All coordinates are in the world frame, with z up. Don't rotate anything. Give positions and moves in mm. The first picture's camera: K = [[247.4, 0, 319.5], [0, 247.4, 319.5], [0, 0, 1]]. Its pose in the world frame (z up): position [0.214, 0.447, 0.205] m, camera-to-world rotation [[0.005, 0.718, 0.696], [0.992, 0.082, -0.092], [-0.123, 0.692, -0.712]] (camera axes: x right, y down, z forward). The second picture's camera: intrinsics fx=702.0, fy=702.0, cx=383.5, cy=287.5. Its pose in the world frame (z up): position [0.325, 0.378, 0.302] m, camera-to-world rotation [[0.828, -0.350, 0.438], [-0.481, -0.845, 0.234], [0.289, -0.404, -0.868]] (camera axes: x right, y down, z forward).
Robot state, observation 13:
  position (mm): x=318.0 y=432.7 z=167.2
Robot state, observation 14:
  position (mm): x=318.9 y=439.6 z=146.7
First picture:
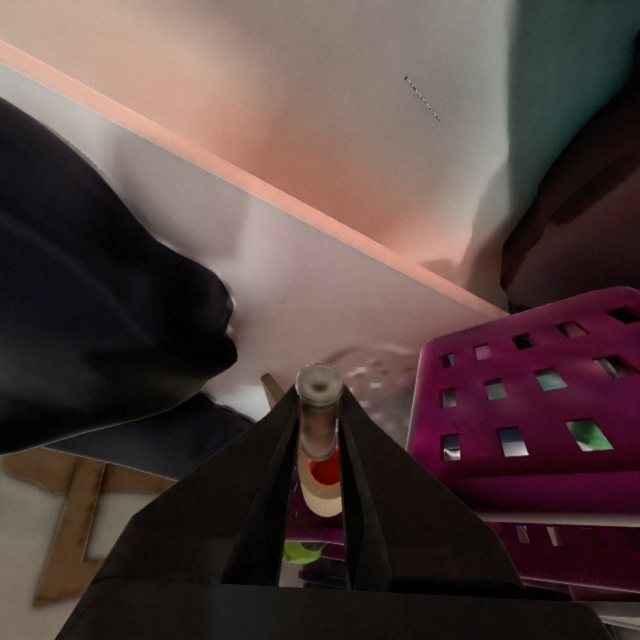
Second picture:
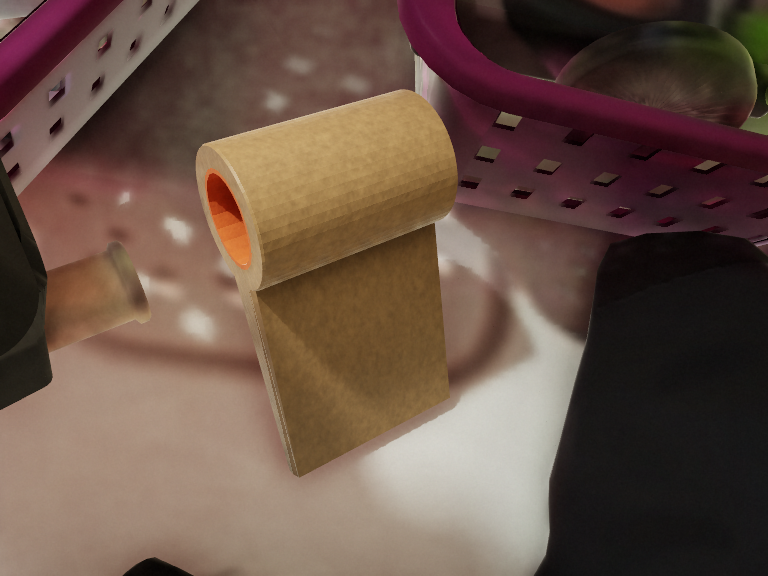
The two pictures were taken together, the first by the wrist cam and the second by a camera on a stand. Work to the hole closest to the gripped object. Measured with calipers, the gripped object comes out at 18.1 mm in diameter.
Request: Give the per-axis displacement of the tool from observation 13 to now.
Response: x=0.9 y=6.9 z=-20.5

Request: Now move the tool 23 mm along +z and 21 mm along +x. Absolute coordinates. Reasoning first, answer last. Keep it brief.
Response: Now at x=318.9 y=439.6 z=146.7
Move by x=21.0 y=0.0 z=23.0
x: 318.9 + 21.0 = 339.9
y: 439.6 + 0.0 = 439.6
z: 146.7 + 23.0 = 169.7
=> x=339.9 y=439.6 z=169.7
